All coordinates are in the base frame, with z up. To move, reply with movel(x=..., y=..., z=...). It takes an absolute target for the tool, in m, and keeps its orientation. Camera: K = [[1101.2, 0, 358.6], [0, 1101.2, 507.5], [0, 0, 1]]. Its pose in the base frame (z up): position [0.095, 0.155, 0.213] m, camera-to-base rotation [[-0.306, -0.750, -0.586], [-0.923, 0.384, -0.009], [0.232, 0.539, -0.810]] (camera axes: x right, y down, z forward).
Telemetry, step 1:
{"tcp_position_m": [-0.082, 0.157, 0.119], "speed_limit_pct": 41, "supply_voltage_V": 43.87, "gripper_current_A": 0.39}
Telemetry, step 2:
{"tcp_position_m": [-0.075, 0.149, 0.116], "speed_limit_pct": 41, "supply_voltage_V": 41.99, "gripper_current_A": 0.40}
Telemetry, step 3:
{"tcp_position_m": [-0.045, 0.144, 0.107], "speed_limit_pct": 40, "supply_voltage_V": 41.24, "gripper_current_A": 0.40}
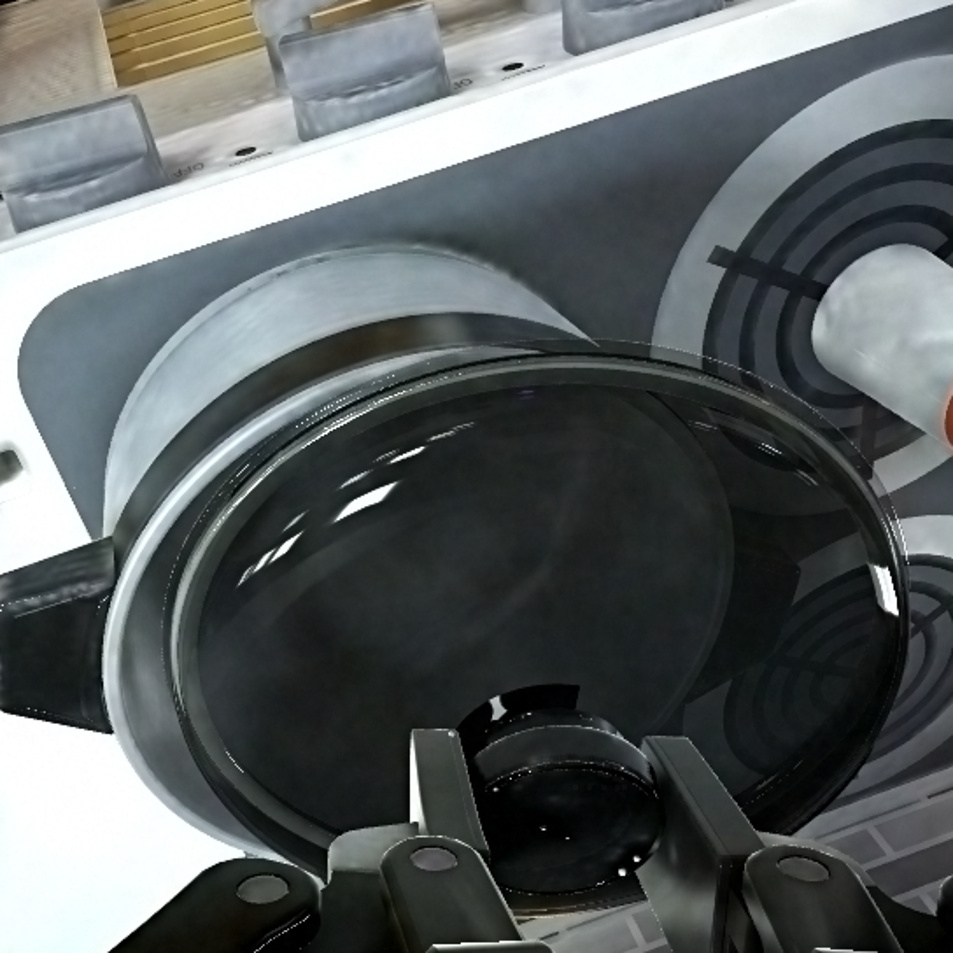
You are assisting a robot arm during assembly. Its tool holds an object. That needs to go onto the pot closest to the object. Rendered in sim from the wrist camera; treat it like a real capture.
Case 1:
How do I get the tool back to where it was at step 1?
movel(x=-0.082, y=0.157, z=0.119)
